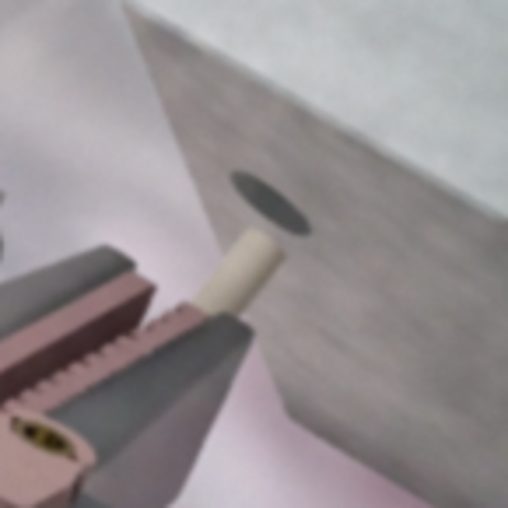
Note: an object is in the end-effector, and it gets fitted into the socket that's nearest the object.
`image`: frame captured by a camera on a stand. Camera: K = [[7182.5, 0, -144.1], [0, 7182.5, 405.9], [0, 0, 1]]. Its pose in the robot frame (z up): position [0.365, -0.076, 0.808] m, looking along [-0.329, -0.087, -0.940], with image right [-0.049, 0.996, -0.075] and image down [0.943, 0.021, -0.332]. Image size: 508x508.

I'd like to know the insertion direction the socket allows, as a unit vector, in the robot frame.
[-0.82, 0.57, 0.00]
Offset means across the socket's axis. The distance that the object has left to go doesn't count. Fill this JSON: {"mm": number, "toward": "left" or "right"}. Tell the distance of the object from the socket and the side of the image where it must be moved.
{"mm": 2.2, "toward": "left"}
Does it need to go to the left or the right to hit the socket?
left
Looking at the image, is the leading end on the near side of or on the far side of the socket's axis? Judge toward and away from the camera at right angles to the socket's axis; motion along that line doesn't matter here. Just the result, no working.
near side
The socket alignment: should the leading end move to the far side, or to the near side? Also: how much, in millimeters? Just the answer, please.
8.6 mm to the far side
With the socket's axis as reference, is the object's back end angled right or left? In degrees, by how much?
0°
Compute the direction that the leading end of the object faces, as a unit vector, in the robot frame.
[-0.82, 0.57, 0.00]
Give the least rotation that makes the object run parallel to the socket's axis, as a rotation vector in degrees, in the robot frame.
[0, 0, 1]
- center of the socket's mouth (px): (270, 203)
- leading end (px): (266, 243)
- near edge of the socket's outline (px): (279, 192)
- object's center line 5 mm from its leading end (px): (236, 281)
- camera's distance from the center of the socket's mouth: 72.2 cm
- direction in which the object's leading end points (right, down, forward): [0.61, -0.76, 0.22]
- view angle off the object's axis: 75°
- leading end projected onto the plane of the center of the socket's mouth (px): (302, 197)
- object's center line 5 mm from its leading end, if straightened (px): (237, 282)
